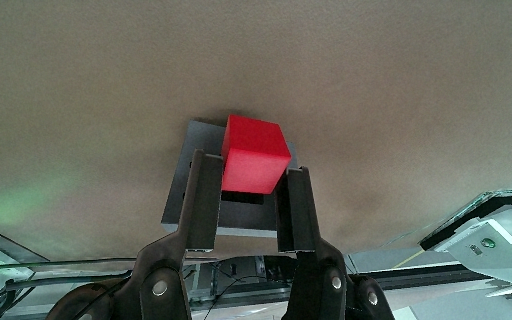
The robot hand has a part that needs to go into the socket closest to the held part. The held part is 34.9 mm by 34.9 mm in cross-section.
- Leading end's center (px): [244, 173]
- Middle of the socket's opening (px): [240, 178]
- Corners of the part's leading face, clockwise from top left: [220, 153], [263, 159], [271, 195], [218, 190]
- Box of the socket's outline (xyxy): [212, 153, 263, 205]
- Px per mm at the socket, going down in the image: 1.2
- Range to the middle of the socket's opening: 13.3 cm
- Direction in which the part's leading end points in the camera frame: [-0.29, 0.72, 0.64]
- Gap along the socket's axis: 10.7 mm
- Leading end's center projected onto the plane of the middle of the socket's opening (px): [240, 178]
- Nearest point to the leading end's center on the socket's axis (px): [244, 172]
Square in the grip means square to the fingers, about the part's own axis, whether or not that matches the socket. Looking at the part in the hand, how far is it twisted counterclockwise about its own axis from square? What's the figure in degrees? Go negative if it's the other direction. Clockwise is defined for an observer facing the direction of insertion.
2
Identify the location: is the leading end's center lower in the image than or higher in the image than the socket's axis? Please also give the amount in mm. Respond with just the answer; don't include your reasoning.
Lower, 0.4 mm
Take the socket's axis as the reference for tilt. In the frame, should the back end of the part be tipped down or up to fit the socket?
down
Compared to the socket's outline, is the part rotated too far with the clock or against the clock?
against
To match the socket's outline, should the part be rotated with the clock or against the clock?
with
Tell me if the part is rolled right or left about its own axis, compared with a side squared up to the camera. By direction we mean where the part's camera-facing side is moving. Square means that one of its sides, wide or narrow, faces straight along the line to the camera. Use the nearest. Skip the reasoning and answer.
Right
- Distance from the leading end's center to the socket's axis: 0.5 mm
